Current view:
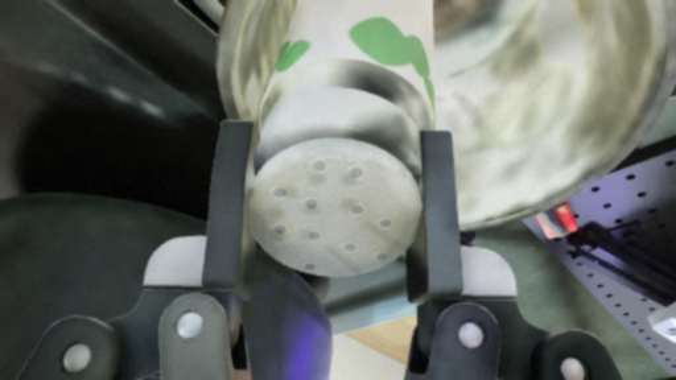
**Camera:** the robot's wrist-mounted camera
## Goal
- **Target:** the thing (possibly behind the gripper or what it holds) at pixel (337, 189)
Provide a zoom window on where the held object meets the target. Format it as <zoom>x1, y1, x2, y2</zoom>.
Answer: <zoom>160, 70, 450, 360</zoom>
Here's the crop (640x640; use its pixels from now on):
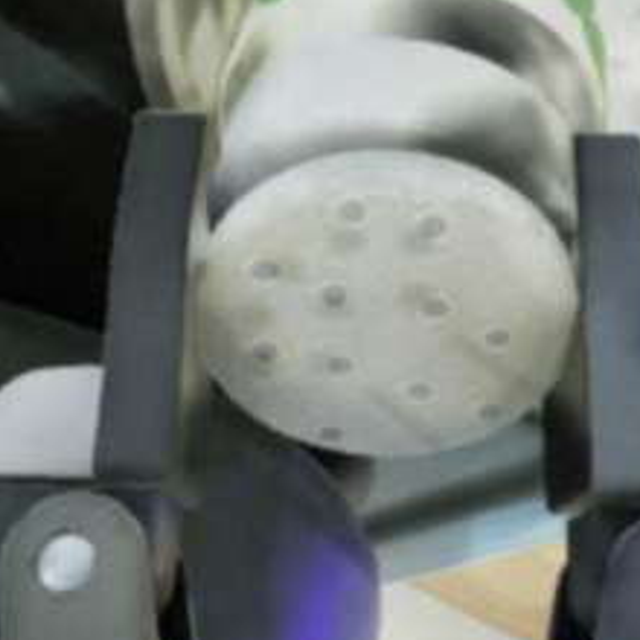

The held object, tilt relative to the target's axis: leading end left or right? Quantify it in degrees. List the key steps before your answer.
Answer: Leading end at (385, 302)
10 mm back along its center line: (384, 372)
If it were straight, that would be at (374, 384)
The difference has a component of 8.5 px right
At about 10.3 px/mm, that's 8.5 / 10.3 = 0.8 mm
Its back end leans asin(0.8 / 10) = 5° that way, so its leading end points left
So: Left, 5°

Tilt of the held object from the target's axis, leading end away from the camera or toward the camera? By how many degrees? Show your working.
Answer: If it were straight, the held object would be seen about 54° from end-on
It's seen about 42° from end-on
Its back end leans 54 - 42 = 12° toward the camera, so its leading end points away from the camera
So: Away, 12°

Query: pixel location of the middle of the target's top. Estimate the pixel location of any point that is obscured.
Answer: (392, 263)

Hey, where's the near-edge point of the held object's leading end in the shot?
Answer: (404, 144)

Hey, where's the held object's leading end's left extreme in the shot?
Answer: (196, 286)

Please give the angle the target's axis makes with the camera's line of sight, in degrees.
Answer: 51°

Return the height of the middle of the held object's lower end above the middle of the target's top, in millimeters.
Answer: 4.9 mm

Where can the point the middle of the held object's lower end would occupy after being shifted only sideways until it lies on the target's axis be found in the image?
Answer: (386, 300)

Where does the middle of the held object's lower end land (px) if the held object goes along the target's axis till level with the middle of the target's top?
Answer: (391, 266)
